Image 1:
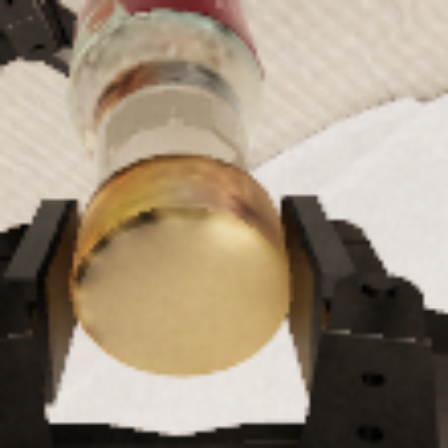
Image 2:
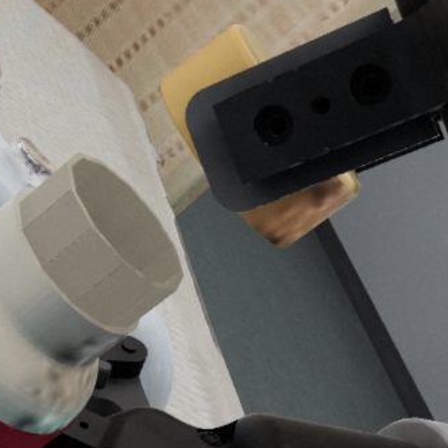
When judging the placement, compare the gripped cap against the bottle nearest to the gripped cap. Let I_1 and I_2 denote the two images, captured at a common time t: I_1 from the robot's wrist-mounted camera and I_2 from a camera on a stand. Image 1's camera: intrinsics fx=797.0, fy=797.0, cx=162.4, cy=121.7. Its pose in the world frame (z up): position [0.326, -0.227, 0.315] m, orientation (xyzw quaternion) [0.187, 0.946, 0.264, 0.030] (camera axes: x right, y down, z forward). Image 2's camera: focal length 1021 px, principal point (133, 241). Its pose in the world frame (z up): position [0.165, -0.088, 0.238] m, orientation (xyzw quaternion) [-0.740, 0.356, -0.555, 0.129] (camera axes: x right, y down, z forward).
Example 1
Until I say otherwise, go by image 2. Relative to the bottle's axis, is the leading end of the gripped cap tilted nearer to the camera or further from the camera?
Nearer
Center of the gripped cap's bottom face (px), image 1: (180, 238)
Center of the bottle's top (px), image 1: (173, 184)
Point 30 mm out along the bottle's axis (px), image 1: (181, 273)
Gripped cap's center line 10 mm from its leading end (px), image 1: (180, 270)
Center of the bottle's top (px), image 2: (127, 220)
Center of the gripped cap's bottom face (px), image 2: (224, 163)
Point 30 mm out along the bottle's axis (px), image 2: (240, 128)
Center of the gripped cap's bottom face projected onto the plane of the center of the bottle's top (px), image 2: (136, 233)
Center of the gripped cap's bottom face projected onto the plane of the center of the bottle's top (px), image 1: (174, 172)
